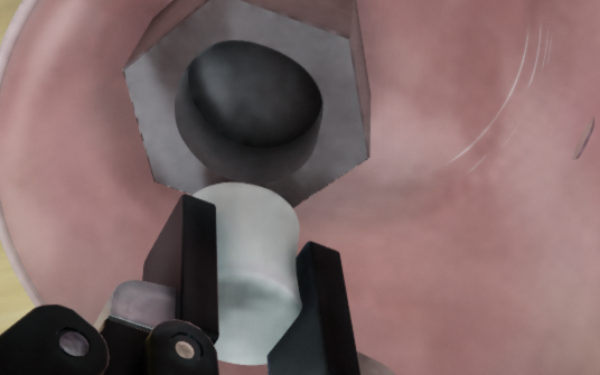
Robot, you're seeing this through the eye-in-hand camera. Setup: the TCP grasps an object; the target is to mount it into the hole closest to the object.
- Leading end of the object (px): [234, 225]
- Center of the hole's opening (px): [246, 114]
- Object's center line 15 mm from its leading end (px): [233, 274]
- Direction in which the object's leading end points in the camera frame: [0.03, -0.62, 0.78]
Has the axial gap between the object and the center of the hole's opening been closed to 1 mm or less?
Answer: No
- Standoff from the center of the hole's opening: 13.8 mm
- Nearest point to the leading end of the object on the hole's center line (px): [237, 143]
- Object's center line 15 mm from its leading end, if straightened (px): [224, 265]
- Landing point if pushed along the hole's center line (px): [242, 192]
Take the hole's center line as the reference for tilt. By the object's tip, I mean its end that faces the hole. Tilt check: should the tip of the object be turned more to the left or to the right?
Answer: right
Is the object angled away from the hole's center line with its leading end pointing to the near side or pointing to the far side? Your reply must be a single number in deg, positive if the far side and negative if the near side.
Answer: -8.4
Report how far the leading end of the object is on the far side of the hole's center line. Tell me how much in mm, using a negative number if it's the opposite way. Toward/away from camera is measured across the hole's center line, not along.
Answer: 20.5
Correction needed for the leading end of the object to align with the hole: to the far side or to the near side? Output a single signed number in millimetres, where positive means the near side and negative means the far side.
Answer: 20.5
